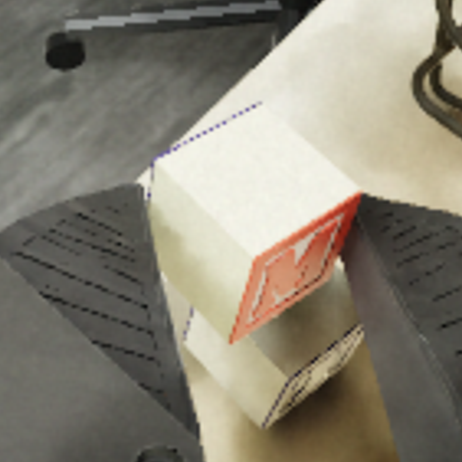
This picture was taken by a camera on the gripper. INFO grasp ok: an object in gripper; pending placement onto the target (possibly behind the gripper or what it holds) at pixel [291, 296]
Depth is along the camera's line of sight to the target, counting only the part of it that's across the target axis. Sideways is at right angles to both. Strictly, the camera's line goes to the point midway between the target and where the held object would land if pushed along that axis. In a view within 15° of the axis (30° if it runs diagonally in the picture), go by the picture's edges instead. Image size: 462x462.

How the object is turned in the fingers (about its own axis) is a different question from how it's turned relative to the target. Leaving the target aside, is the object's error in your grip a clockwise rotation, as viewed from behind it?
No

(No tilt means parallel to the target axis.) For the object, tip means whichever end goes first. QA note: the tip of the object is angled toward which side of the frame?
Right

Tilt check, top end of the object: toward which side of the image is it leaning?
Left

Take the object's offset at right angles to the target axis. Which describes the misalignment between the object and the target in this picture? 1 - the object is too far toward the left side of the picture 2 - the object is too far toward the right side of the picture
1

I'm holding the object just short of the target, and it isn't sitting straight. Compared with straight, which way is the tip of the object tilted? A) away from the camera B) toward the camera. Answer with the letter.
B

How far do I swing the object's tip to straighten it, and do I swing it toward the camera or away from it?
6°, away from the camera
